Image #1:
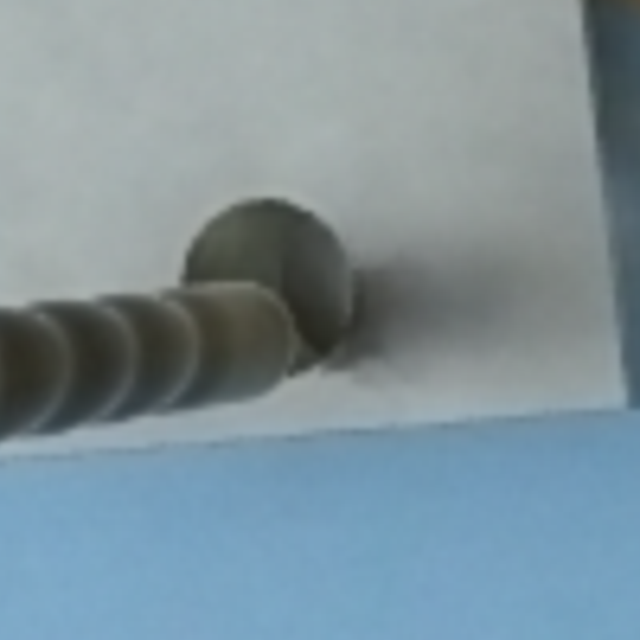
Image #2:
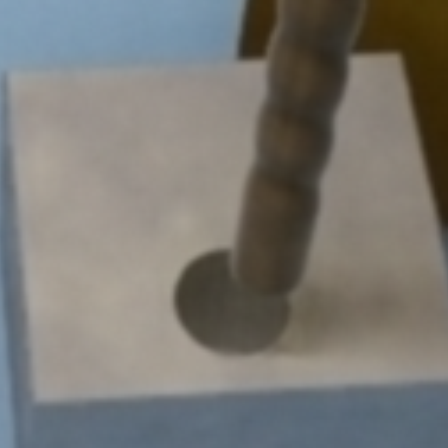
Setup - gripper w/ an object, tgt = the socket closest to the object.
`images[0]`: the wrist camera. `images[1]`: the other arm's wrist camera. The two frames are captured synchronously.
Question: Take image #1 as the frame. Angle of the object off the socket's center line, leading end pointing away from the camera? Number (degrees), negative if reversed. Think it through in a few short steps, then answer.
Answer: If it were straight, the object would be seen about 20° from end-on
It's seen about 19° from end-on
Its rear end leans 20 - 19 = 1° towards the camera, so its leading end points away from the camera
Answer: 1
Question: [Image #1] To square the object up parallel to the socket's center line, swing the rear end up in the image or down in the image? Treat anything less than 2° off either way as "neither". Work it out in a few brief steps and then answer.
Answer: Leading end at [242, 340]
30 mm back along its center line: [79, 362]
If it were straight, that would be at [70, 358]
The difference has a component of 5.3 px down in the image
At about 17.14 px/mm, that's 5.3 / 17.14 = 0.3 mm
Its rear end leans asin(0.3 / 30) = 1° that way, so its leading end points up in the image
Answer: neither
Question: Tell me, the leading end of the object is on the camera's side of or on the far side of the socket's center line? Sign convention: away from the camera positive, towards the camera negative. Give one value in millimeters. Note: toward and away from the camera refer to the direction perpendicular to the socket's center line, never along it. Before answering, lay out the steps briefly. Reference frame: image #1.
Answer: Image #1: leading end at [242, 340], socket at [266, 289]
Image #2: leading end at [267, 267], socket at [232, 301]
Let g be the gap along the axis, d the offset away from image #1's camera, and s the offset downward in image #1
s ≈ 3.2 mm
In image #1 it looks 1.8 mm out along the axis: 0.33 g + 0.94 d - 0.01 s = 1.8
In image #2 it looks 3.9 mm out along the axis: 0.5 g - 0.22 d - 0.84 s = 3.9
Solving: g = 12.2 mm, d = -2.3 mm
Answer: -2.3
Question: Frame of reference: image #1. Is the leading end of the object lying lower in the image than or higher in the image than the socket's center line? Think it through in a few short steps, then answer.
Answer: Leading end at [242, 340], socket at [266, 289]
Gap along the axis ≈ 12.2 mm
Pushed straight in, it lands at [303, 334]
Its miss has a component of 47.9 px down in the image
Scale that way ≈ 14.96 px/mm
Offset = 47.9 / 14.96 = 3.2 mm
Answer: lower
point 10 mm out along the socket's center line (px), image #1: [216, 293]
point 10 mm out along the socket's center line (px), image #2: [239, 251]
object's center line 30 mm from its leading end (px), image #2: [300, 102]
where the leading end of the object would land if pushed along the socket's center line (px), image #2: [257, 329]
